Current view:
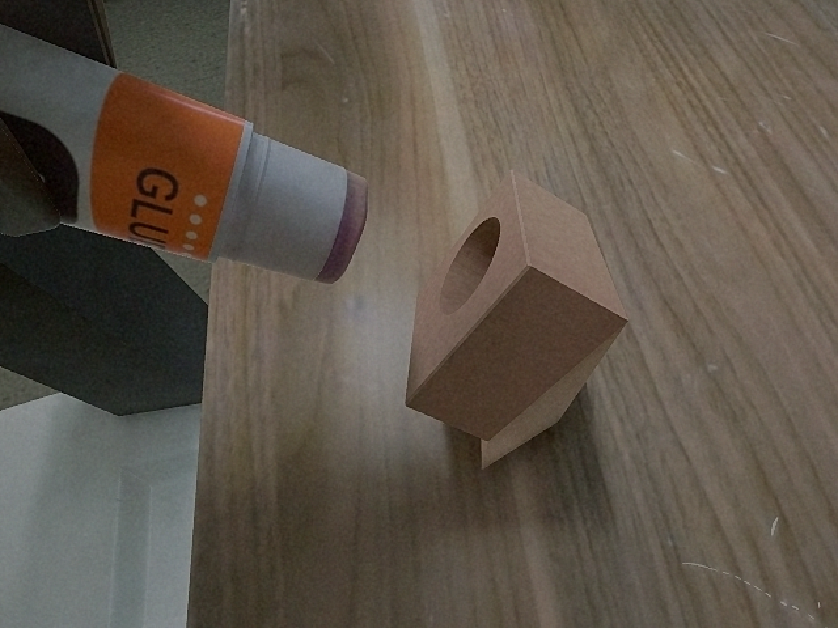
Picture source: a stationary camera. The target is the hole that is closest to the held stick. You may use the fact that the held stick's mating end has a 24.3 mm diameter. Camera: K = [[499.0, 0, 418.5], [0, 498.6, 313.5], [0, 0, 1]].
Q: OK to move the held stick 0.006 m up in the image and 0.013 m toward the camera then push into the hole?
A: No. That move goes the wrong way. Swing the held stick's back end 9° up in the image and 10° away from the camera, pivoting on its leading end. Move the held stick 0.006 m up in the image and 0.013 m away from the camera. Then slide it straight in.
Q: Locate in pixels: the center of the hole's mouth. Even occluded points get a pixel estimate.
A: (467, 266)
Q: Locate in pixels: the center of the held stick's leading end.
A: (351, 232)
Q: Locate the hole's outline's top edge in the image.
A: (494, 217)
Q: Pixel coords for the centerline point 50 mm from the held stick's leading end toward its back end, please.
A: (75, 141)
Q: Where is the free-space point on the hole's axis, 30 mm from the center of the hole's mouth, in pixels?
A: (361, 208)
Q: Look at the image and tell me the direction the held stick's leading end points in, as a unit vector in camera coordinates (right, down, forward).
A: [0.88, 0.24, 0.42]
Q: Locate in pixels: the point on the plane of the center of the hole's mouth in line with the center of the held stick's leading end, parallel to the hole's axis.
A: (472, 295)
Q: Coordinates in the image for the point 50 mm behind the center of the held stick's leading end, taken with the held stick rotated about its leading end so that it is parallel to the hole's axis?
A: (106, 104)
